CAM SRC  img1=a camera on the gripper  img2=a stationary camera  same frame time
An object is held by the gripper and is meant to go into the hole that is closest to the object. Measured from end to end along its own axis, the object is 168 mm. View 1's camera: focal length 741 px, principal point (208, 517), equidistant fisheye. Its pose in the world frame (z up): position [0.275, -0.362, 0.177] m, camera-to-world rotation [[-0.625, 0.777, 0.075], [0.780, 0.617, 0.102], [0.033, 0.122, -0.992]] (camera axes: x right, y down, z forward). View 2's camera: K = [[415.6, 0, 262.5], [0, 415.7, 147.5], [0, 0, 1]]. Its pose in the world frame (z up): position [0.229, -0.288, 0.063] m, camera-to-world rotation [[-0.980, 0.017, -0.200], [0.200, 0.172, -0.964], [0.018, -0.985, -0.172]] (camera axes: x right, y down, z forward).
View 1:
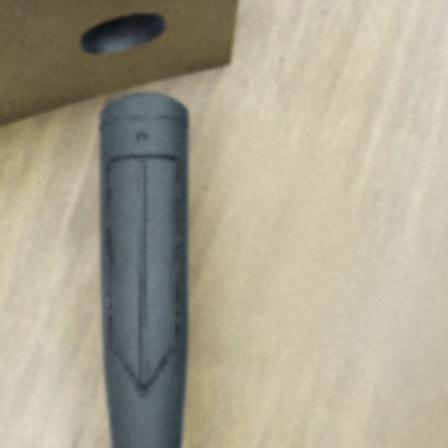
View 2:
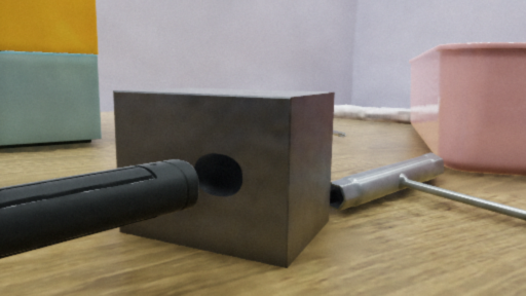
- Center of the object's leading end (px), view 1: (144, 104)
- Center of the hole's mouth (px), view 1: (123, 33)
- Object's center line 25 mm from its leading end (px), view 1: (143, 214)
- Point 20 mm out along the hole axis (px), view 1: (145, 109)
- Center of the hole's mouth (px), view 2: (217, 175)
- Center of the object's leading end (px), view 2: (184, 183)
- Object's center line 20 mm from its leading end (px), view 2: (125, 195)
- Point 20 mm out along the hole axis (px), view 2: (183, 189)
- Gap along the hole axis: 19.8 mm
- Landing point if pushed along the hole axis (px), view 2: (217, 170)
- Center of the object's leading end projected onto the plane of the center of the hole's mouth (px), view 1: (122, 30)

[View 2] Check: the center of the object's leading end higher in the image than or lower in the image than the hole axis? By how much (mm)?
1.6 mm higher

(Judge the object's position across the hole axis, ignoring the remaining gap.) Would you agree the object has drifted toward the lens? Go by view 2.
Yes

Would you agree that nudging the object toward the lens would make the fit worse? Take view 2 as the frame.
Yes

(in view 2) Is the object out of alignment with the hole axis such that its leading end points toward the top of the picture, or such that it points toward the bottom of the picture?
Down

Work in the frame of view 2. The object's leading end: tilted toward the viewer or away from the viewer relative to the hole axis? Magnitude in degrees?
13° toward

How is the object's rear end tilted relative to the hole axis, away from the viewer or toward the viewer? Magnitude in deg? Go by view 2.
13° away

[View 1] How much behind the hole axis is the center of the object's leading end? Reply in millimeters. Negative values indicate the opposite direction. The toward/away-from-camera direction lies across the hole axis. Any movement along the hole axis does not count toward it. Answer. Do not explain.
-1.8
